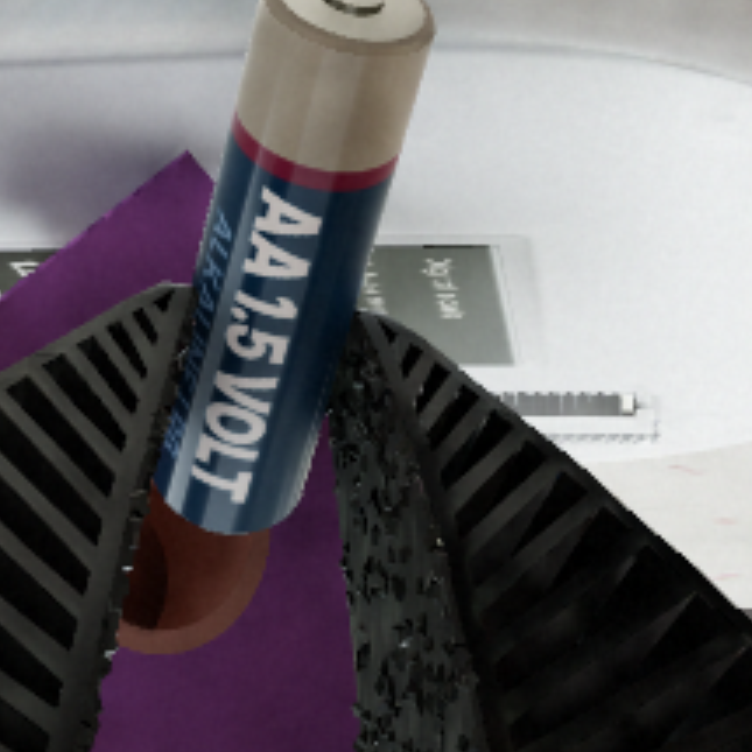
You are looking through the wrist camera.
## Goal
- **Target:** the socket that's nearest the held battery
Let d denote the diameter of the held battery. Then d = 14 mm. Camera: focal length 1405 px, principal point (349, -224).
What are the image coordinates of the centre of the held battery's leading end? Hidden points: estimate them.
(226, 472)

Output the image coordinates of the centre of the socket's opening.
(164, 523)

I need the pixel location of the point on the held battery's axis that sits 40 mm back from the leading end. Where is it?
(325, 99)

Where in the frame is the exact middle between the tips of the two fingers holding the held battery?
(273, 270)

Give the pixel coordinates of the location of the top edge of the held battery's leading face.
(222, 411)

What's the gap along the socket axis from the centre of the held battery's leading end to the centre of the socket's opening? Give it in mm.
20.0 mm

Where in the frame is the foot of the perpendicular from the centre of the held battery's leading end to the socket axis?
(228, 475)

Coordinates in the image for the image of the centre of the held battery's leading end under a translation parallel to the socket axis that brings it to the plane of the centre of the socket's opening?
(162, 521)

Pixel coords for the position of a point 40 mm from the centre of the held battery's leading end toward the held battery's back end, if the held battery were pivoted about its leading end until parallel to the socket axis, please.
(407, 333)

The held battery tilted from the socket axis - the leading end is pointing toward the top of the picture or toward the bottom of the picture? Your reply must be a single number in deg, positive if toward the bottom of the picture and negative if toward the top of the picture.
29.2

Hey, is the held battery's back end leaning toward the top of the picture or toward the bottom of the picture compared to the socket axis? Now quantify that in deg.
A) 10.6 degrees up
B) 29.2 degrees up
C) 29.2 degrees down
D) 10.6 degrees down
B

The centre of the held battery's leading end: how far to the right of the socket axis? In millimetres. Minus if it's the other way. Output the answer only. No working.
-0.2
